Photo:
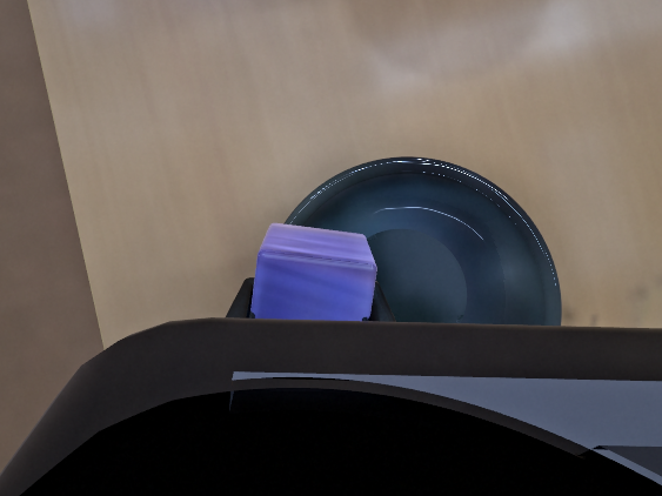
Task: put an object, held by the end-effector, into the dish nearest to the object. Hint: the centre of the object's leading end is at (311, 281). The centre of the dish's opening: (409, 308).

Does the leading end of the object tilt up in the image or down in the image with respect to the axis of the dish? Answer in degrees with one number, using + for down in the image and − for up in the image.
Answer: -8

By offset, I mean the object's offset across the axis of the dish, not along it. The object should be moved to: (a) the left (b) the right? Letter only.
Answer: b

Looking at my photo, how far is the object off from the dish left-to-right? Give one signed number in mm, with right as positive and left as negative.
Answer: -30 mm

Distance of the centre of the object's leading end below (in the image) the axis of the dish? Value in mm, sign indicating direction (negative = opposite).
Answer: -11
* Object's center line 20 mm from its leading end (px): (309, 310)
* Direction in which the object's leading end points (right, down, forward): [-0.01, -0.11, 0.99]
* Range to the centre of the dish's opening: 15.8 cm
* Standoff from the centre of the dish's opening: 12 mm
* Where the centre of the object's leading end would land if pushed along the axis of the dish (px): (312, 273)
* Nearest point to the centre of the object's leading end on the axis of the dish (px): (416, 319)
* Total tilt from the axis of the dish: 8°
